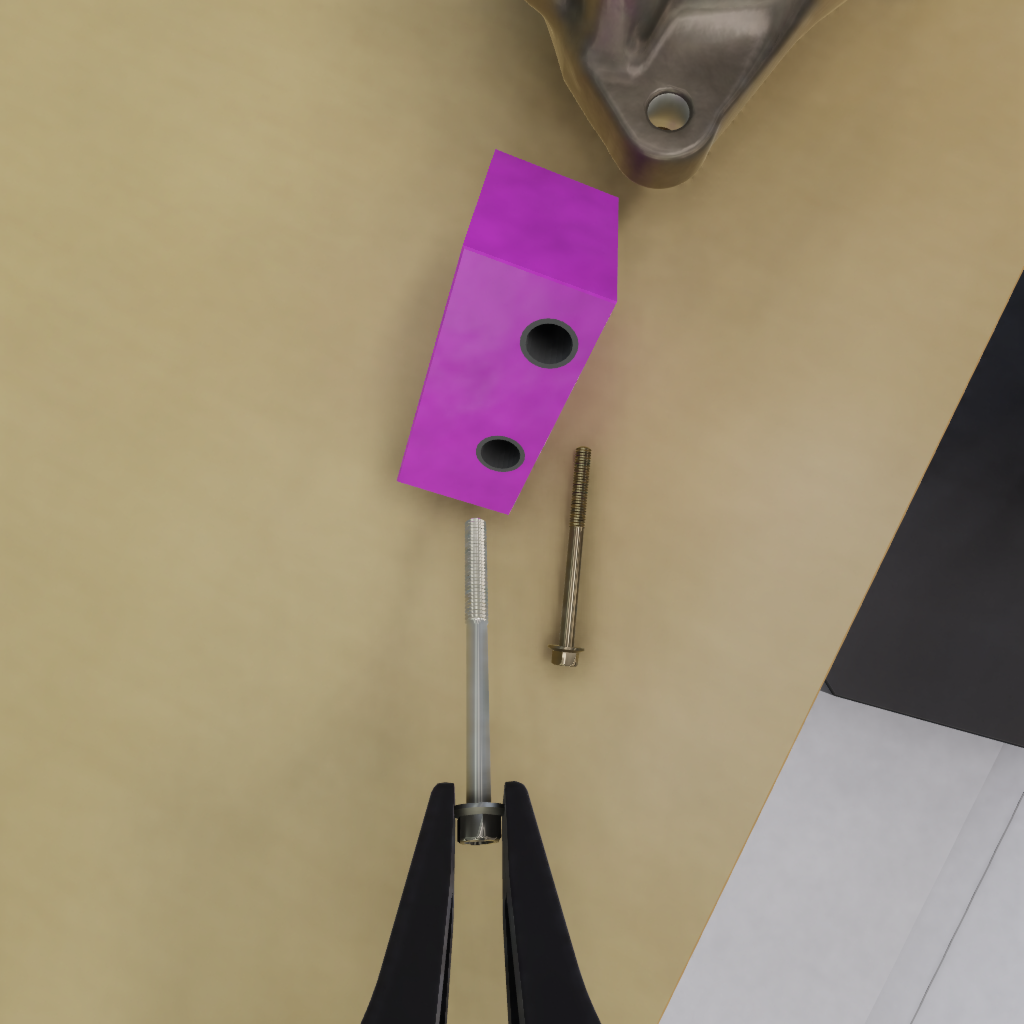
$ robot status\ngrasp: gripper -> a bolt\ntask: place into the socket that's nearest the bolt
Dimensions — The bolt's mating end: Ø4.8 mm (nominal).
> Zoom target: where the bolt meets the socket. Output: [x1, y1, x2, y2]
[350, 410, 610, 670]
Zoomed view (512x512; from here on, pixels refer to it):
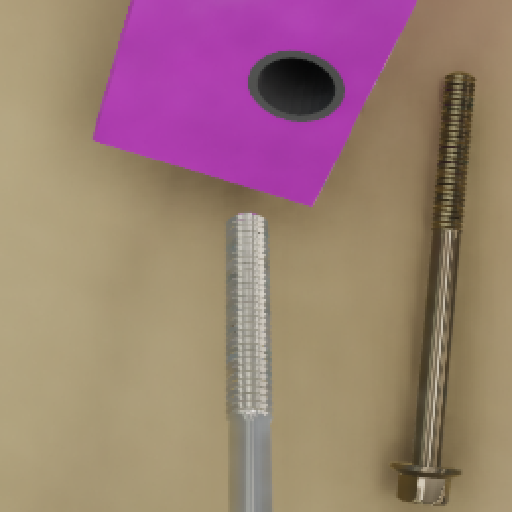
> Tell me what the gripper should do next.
Swing the bolt's rear end 10° to the left and 6° nearer to the camera, pivoting on its leading end. Shift the bolt 2.7 mm to the right and 4.6 mm nearer to the camera. Then guide it straight in.
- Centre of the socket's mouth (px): (296, 87)
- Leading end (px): (247, 219)
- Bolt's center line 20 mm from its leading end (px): (249, 381)
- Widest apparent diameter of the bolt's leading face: 43 px
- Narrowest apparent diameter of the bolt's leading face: 23 px
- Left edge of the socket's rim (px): (257, 79)
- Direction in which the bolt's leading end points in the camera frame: [-0.04, -0.83, 0.55]
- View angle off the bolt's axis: 57°
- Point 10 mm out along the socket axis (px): (285, 147)
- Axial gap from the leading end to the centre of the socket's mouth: 17.6 mm
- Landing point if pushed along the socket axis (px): (268, 109)
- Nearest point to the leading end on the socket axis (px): (276, 197)
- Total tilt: 12°
